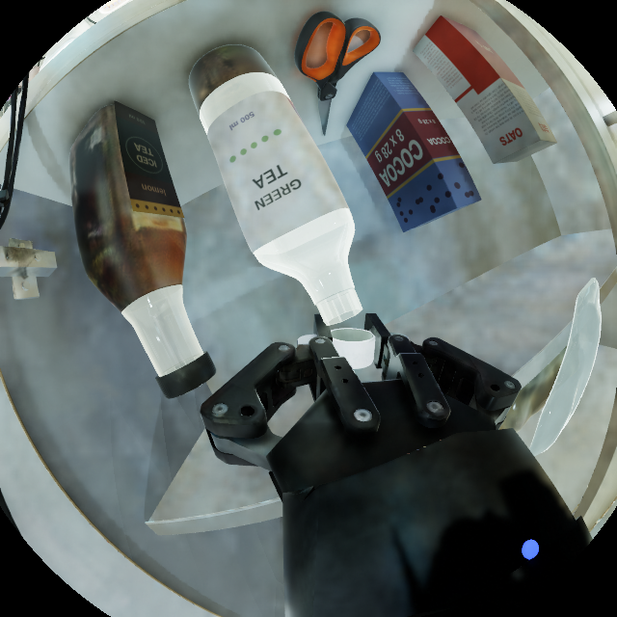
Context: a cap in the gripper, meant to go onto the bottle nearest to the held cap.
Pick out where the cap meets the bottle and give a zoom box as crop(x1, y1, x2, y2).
crop(290, 280, 390, 380)
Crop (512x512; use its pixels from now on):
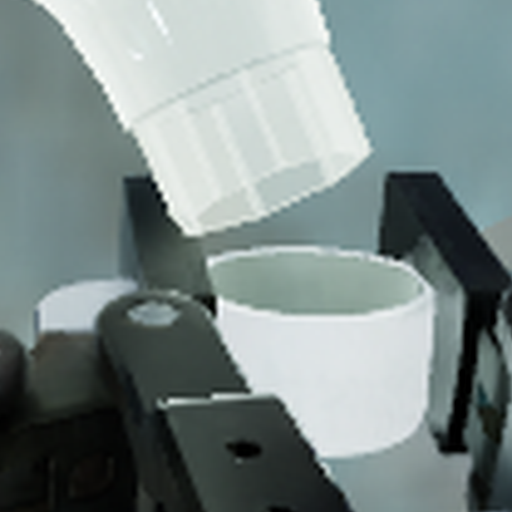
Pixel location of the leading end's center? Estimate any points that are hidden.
(310, 281)
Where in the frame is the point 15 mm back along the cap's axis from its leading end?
(304, 397)
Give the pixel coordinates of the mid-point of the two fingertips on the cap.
(277, 237)
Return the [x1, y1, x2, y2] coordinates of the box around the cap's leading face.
[184, 247, 436, 321]
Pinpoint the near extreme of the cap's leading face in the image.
(323, 321)
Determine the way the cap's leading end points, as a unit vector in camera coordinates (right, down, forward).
[0.00, -0.98, -0.19]
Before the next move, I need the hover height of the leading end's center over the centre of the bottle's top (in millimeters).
12 mm
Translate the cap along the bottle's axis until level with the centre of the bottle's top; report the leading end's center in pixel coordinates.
(272, 190)
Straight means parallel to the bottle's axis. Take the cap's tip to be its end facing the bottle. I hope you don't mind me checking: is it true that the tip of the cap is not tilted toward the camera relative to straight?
No
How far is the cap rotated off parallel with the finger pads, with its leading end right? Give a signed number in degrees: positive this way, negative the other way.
0
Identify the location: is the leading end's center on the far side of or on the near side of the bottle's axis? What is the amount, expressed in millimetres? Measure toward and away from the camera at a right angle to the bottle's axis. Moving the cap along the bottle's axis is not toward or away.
Hard to tell from this view: somewhere between 10 mm to the near side and 4 mm to the far side. A closer look or another angle would help.
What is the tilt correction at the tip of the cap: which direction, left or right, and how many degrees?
Left, 24°
